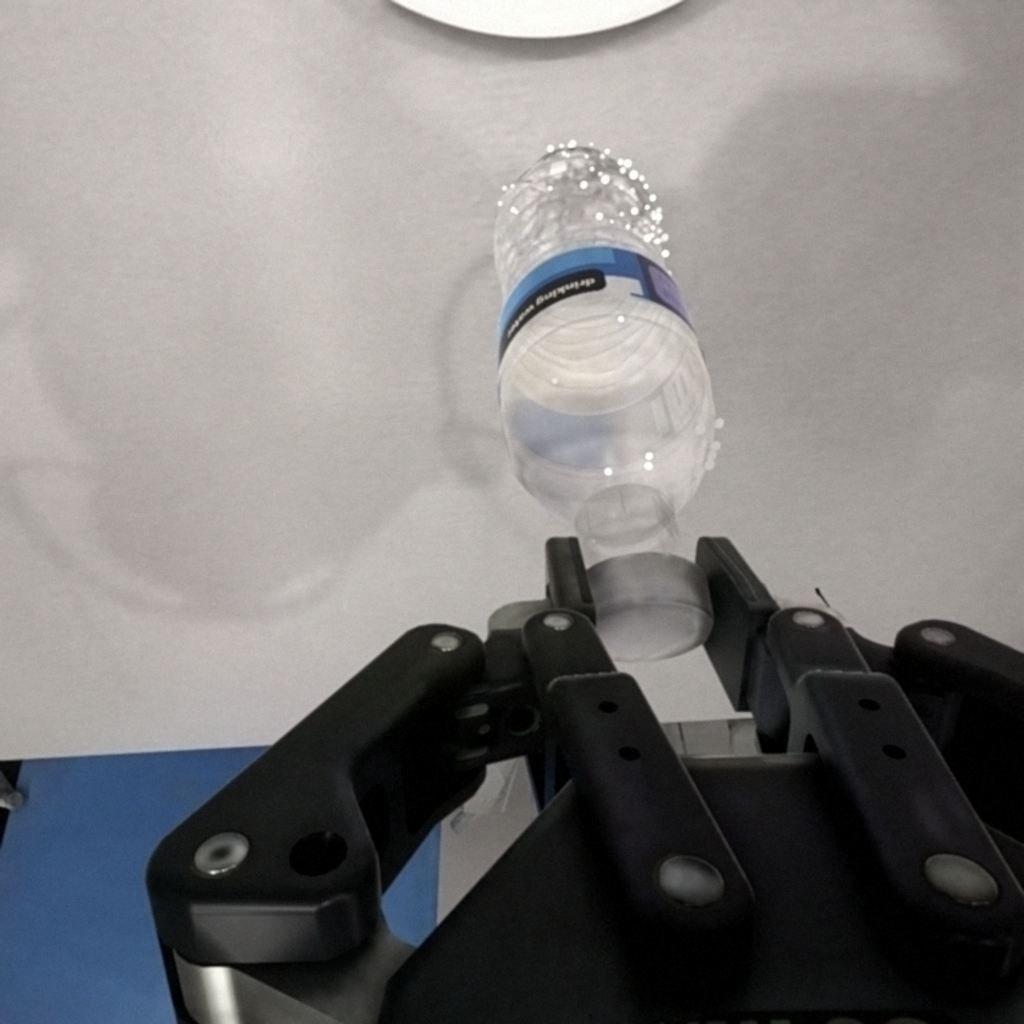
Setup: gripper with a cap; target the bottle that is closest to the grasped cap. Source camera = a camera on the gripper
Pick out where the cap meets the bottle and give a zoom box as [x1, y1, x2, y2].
[520, 450, 740, 670]
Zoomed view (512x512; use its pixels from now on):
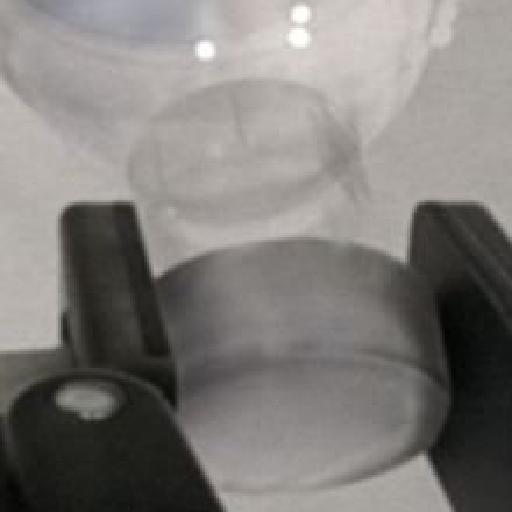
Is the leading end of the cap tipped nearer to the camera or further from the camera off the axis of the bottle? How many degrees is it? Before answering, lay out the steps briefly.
Leading end at [274, 316]
10 mm back along its center line: [287, 412]
If it were straight, that would be at [289, 400]
The difference has a component of 12.6 px further from the camera
At about 6.76 px/mm, that's 12.6 / 6.76 = 1.9 mm
Its tail end leans asin(1.9 / 10) = 11° that way, so its leading end points nearer to the camera
So: nearer, 11 degrees
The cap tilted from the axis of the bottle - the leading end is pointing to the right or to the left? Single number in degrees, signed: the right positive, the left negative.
2
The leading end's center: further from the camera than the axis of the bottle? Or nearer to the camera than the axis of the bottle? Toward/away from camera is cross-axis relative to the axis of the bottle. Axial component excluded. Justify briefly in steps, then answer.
Leading end at [274, 316], bottle at [254, 226]
Gap along the axis ≈ 16.1 mm
Pushed straight on, it lands at [253, 196]
Its miss has a component of 30.2 px nearer to the camera
Scale that way ≈ 6.76 px/mm
Offset = 30.2 / 6.76 = 4.5 mm
So: nearer
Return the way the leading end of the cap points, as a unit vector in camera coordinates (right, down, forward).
[-0.02, -0.81, 0.58]
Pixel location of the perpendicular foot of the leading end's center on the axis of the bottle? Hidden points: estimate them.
[275, 347]
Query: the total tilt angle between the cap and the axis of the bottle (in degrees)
11 degrees
